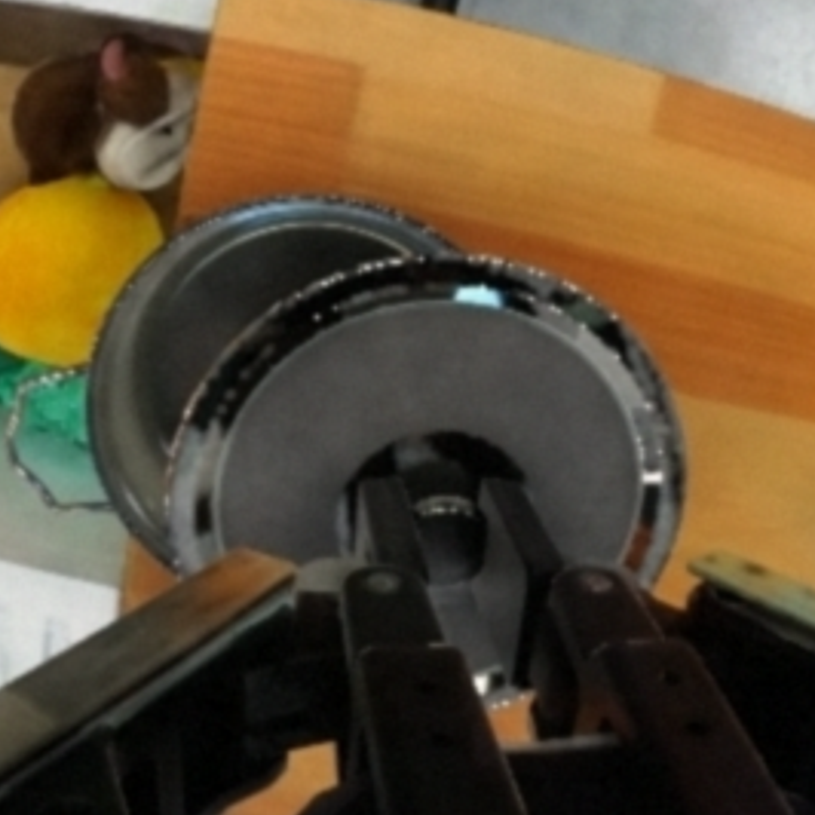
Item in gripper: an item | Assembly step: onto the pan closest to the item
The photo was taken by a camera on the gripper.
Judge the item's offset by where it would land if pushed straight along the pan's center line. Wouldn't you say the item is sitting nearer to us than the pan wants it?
No
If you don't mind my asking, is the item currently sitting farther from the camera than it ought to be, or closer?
farther
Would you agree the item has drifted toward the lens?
No
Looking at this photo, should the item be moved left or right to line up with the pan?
It should be moved left.
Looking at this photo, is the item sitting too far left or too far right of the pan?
It's sitting too far right.
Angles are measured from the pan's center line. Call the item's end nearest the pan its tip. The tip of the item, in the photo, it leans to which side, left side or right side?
left
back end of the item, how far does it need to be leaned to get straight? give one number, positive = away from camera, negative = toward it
-2°
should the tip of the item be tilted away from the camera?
yes
